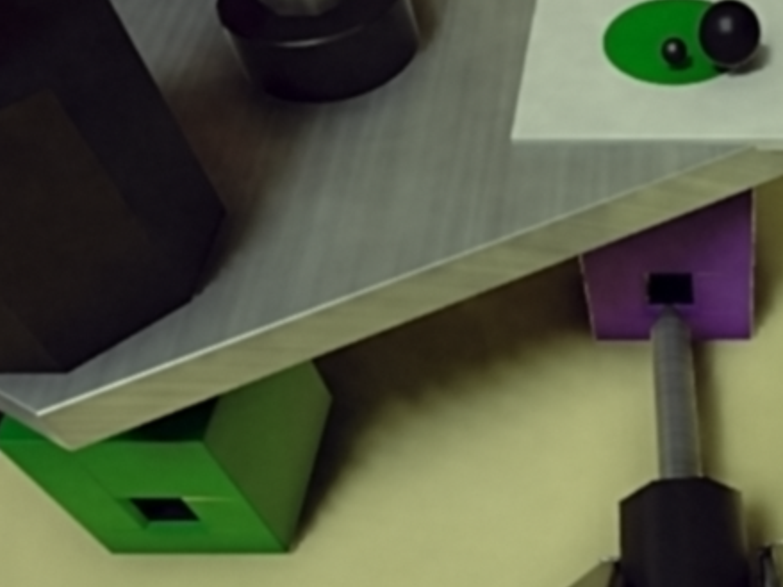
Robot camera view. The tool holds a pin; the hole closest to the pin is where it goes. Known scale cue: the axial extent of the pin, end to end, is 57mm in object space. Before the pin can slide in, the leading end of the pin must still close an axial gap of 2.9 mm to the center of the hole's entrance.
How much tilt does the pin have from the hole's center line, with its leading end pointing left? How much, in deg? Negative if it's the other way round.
5
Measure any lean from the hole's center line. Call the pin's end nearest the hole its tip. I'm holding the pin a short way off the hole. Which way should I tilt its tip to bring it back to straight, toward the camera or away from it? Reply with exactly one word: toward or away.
away
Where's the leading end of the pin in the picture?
(668, 307)
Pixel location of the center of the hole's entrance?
(669, 292)
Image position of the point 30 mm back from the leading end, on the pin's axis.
(681, 511)
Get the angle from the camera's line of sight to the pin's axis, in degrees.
51 degrees
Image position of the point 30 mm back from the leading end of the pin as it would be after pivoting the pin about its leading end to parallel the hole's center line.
(657, 507)
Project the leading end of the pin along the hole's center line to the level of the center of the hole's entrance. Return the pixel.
(669, 291)
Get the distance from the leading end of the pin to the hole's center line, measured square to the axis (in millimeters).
0 mm
